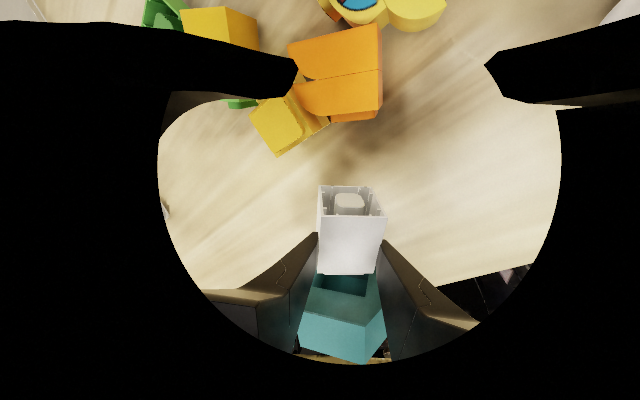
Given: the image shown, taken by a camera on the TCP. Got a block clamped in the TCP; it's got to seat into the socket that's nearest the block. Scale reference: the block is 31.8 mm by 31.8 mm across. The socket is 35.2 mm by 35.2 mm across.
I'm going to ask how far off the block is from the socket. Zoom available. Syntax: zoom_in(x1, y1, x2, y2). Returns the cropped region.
zoom_in(280, 190, 420, 330)
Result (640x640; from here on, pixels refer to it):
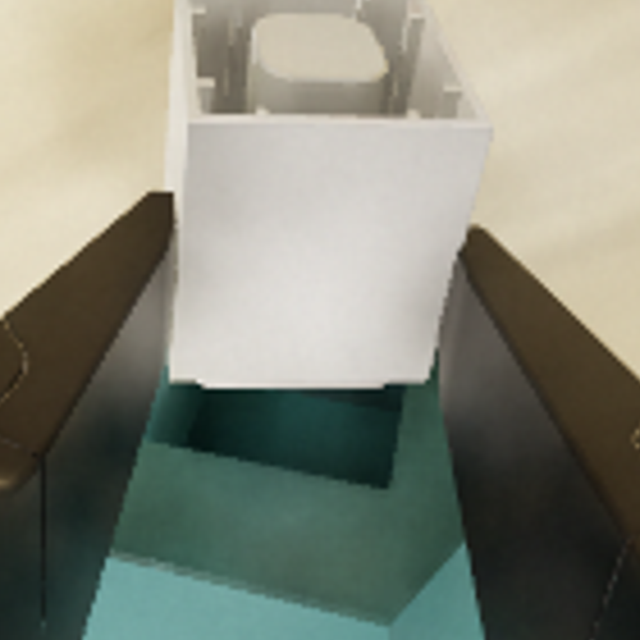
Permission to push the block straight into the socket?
Not yet. Tilt the block's rear end 8 degrees to the left and 3 degrees further from the camera, pivoting on its leading end. Roll it 20 degrees clockwise, as seen from its rear end. Then guide it straight in.
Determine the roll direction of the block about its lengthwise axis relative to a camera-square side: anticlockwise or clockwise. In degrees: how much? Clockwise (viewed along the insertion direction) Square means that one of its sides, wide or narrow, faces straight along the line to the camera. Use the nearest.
13 degrees anticlockwise
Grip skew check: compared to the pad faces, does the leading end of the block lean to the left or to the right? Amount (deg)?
1 degree left
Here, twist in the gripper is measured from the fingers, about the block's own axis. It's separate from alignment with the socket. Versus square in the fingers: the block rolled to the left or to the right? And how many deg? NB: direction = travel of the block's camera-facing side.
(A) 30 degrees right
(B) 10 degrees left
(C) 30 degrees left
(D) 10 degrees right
D
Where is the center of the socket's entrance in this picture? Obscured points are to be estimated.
(280, 360)
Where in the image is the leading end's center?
(279, 312)
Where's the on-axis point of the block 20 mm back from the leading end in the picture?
(296, 199)
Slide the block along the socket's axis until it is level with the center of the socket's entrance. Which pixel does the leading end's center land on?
(282, 360)
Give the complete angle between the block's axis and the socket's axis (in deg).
9
